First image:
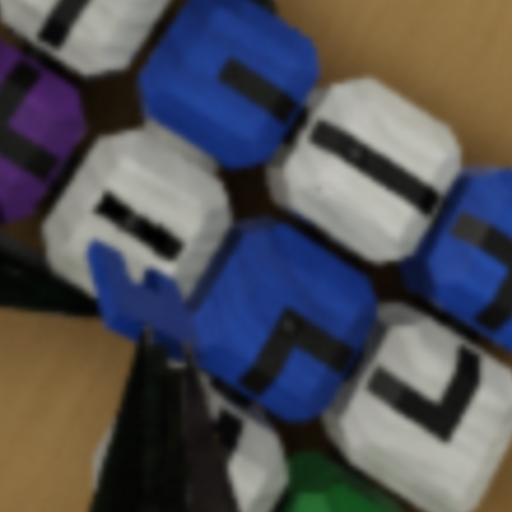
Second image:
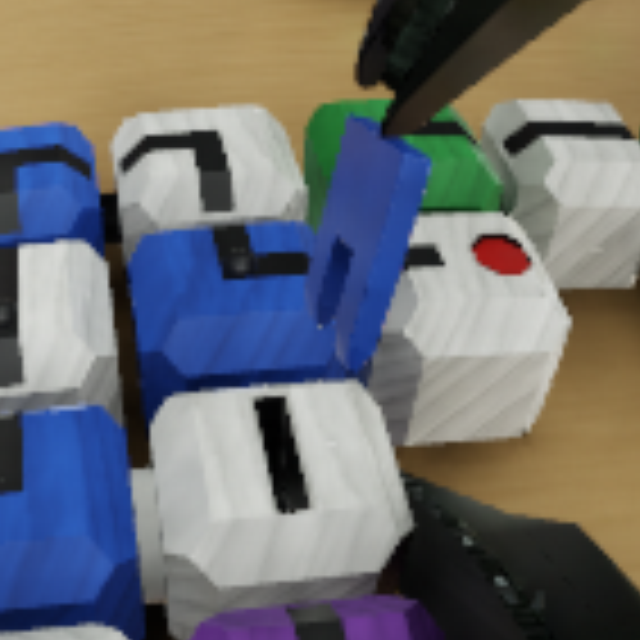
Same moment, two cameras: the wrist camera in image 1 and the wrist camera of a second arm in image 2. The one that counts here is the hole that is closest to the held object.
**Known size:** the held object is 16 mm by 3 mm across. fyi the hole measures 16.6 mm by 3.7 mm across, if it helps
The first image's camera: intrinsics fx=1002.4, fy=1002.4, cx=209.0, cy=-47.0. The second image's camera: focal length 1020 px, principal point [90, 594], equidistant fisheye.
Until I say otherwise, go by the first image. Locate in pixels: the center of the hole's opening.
[139, 227]
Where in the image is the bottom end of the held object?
[128, 259]
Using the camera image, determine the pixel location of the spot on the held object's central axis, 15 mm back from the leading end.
[146, 312]
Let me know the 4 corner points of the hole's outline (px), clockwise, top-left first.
[105, 191], [184, 243], [173, 262], [93, 211]
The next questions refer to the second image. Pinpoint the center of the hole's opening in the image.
[281, 448]
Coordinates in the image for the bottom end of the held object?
[331, 342]
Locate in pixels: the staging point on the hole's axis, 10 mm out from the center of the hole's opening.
[286, 390]
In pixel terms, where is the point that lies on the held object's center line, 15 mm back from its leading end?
[369, 205]
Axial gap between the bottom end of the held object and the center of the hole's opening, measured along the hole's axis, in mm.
17.0 mm
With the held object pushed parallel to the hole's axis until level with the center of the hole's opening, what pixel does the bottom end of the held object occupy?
[317, 446]
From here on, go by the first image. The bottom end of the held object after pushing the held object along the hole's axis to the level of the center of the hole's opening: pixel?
[125, 247]
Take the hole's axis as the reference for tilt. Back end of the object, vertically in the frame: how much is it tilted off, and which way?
23°, down
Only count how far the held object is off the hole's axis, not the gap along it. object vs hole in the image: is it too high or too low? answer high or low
low
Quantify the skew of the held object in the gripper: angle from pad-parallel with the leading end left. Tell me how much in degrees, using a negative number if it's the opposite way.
15
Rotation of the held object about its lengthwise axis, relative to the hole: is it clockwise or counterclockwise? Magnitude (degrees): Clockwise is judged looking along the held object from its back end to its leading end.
1 degree counterclockwise
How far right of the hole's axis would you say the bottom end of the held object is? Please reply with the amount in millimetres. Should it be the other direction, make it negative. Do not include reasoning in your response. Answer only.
-2.4
